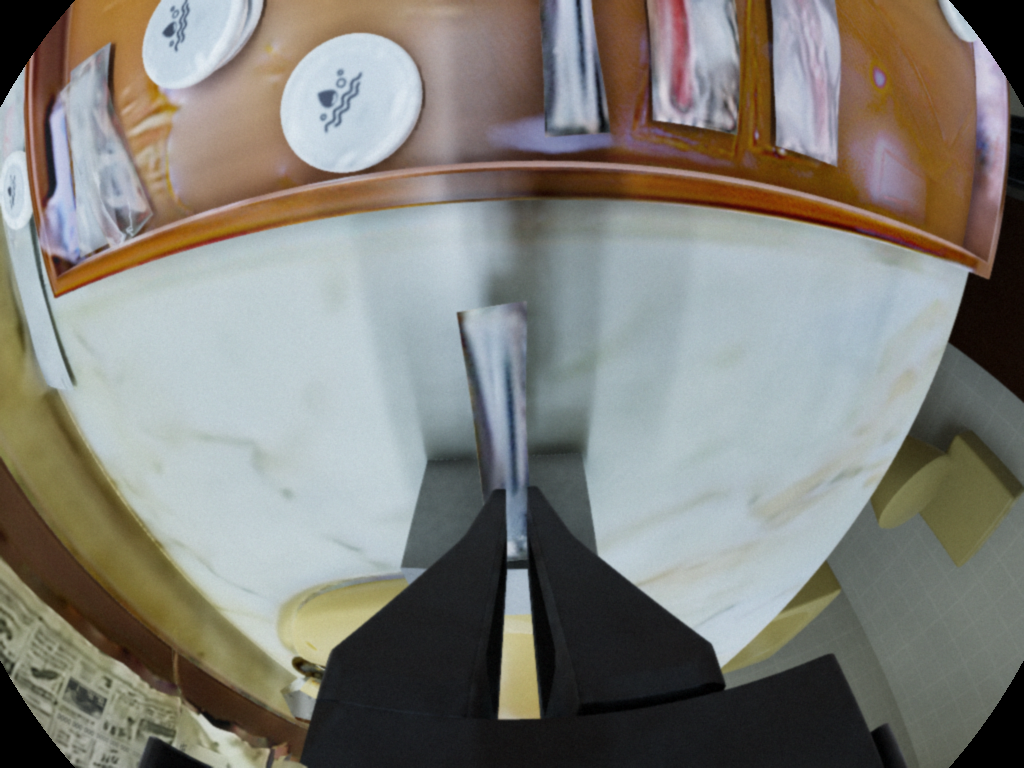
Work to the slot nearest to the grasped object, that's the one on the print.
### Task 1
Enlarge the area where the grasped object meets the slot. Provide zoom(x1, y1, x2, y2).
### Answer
zoom(430, 380, 700, 650)
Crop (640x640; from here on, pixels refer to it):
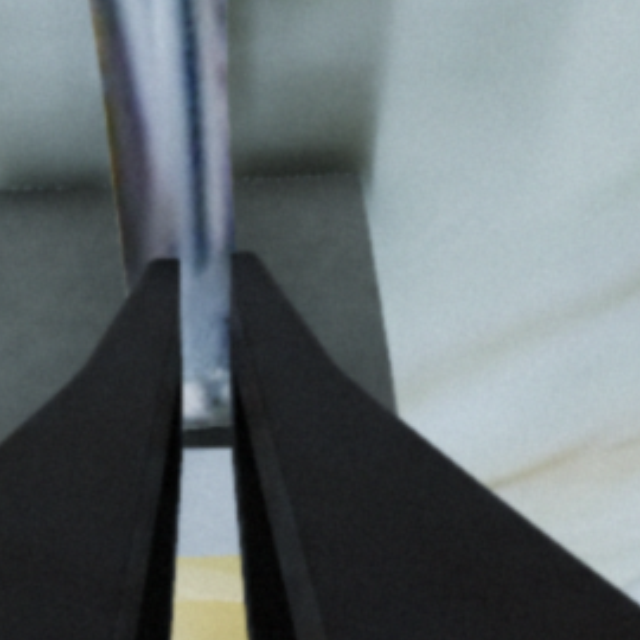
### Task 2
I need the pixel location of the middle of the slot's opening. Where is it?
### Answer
(197, 414)
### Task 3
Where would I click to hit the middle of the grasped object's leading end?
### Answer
(196, 431)
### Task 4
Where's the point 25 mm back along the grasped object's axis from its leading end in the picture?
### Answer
(183, 287)
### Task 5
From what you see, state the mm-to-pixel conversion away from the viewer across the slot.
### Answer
5.7
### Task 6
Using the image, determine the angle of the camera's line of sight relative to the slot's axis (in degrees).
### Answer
34
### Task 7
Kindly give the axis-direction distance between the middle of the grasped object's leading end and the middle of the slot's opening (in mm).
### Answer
3.0
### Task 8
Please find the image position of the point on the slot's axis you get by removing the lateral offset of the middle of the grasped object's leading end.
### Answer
(195, 403)
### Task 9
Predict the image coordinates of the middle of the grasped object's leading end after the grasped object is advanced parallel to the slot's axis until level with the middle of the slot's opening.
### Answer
(198, 442)
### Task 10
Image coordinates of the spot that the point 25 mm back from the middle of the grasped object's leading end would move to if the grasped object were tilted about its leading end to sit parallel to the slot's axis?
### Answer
(179, 318)
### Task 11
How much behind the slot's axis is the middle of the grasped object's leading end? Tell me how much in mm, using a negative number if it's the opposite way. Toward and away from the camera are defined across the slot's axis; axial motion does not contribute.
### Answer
-4.6
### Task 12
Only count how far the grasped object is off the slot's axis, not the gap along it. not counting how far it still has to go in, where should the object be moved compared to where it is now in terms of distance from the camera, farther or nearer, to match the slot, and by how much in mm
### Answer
farther, 4.6 mm
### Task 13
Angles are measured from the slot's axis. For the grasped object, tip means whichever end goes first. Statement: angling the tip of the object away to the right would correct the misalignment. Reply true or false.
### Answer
true
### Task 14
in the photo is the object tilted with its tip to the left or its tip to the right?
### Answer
left
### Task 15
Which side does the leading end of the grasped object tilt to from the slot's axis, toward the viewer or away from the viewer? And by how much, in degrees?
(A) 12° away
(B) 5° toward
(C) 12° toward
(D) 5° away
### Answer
C
